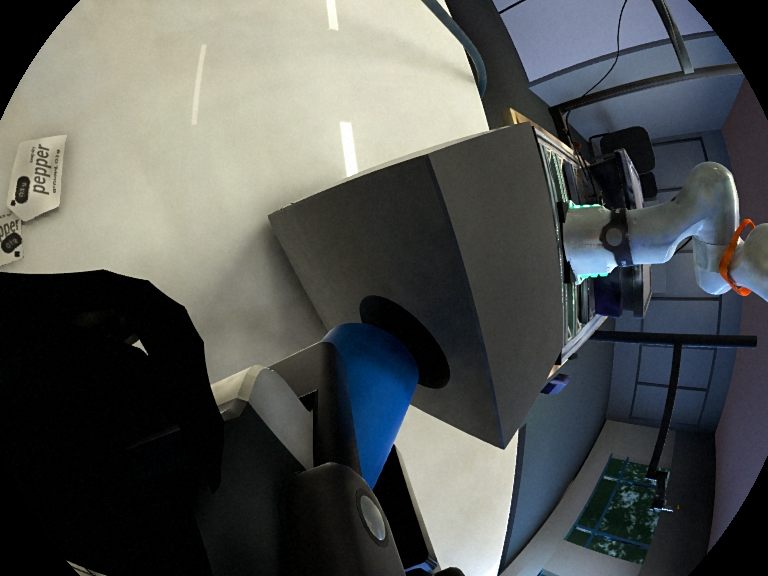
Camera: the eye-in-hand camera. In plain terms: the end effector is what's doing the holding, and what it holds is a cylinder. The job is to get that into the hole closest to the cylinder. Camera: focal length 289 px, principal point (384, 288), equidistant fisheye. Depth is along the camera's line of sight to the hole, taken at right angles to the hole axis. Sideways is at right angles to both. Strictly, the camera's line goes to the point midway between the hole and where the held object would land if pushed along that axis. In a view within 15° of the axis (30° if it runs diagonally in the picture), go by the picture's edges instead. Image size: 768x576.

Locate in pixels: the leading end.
(369, 363)
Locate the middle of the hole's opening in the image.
(401, 345)
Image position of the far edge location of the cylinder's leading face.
(350, 387)
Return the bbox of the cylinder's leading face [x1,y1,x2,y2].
[324, 321, 419, 398]
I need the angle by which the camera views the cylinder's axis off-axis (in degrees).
49°
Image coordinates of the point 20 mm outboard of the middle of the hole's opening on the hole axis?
(352, 389)
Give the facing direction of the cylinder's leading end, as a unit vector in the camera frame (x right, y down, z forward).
[0.35, -0.45, 0.82]
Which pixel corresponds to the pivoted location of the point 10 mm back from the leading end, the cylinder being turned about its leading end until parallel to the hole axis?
(345, 384)
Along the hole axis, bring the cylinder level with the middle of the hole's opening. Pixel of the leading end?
(391, 344)
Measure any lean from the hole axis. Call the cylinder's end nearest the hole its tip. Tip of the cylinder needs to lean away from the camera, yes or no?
No
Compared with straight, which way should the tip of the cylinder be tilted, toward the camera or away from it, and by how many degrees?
Toward the camera, 25°
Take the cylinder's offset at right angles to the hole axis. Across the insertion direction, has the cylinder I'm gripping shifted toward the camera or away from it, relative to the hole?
It has shifted away from the camera.
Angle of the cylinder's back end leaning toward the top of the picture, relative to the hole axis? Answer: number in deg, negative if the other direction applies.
-13
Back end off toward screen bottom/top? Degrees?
Toward screen bottom, 13°
